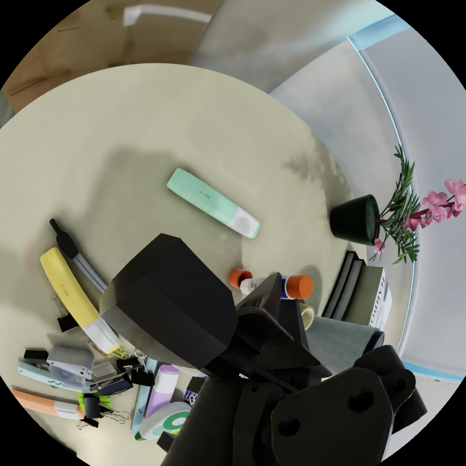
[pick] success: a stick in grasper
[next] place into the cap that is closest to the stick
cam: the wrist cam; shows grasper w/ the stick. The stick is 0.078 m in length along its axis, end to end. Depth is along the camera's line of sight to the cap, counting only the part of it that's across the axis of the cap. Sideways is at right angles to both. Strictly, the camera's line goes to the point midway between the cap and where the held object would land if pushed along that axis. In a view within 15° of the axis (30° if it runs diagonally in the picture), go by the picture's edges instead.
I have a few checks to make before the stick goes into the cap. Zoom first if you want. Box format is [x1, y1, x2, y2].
[200, 230, 300, 330]
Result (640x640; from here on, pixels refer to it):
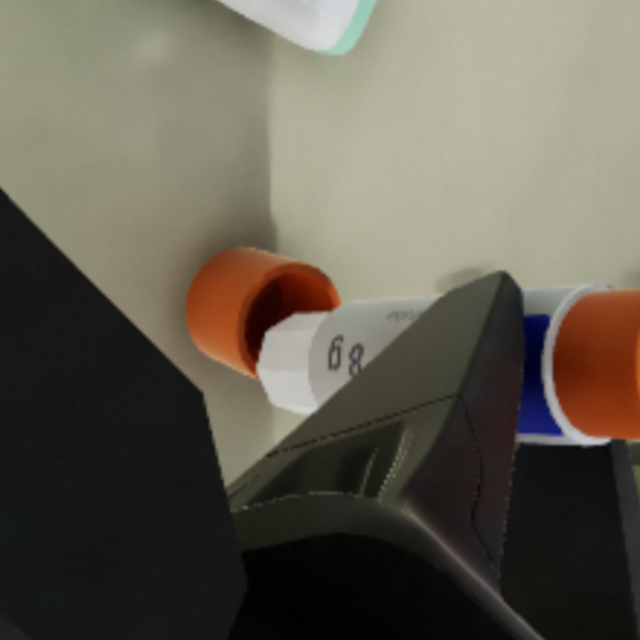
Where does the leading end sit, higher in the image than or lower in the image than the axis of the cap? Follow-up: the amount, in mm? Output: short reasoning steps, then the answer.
Leading end at (298,363), cap at (290,324)
Gap along the axis ≈ 4.2 mm
Pushed straight in, it lands at (284,358)
Its miss has a component of 33.3 px down in the image
Scale that way ≈ 5.89 px/mm
Offset = 33.3 / 5.89 = 5.7 mm
Answer: lower, 5.7 mm
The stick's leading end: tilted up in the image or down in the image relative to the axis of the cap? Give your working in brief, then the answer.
Leading end at (298,363)
50 mm back along its center line: (515,365)
If it were straight, that would be at (506,445)
The difference has a component of 78.5 px up in the image
At about 7.47 px/mm, that's 78.5 / 7.47 = 10.5 mm
Its rear end leans asin(10.5 / 50) = 12° that way, so its leading end points down in the image
Answer: down
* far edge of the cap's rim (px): (330,340)
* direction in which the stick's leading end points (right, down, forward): [-0.52, 0.22, 0.83]
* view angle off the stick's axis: 35°
